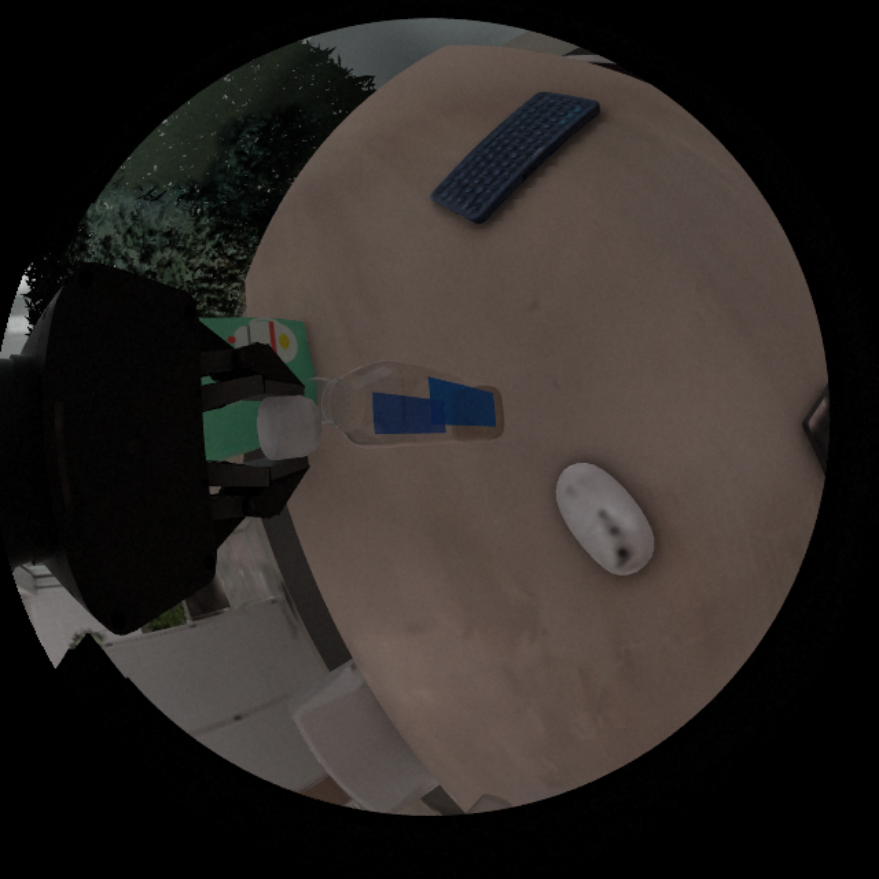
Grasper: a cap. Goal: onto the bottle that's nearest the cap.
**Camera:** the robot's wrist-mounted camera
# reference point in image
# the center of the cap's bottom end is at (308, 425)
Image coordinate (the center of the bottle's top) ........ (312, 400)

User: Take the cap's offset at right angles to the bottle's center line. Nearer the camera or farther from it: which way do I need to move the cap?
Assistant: Farther from it.
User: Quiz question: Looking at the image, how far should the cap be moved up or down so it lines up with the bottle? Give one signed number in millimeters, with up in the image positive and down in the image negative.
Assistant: +14 mm
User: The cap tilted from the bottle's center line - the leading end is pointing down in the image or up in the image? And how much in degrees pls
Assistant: Up, 4.7 degrees
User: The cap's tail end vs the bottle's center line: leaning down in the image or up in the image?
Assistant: Down
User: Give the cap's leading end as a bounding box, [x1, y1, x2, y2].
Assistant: [296, 397, 321, 452]
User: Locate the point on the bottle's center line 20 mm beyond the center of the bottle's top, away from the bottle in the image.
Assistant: (281, 398)
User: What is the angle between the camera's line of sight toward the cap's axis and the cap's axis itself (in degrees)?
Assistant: 61.3 degrees
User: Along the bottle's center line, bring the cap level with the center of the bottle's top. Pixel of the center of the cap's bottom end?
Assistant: (319, 425)
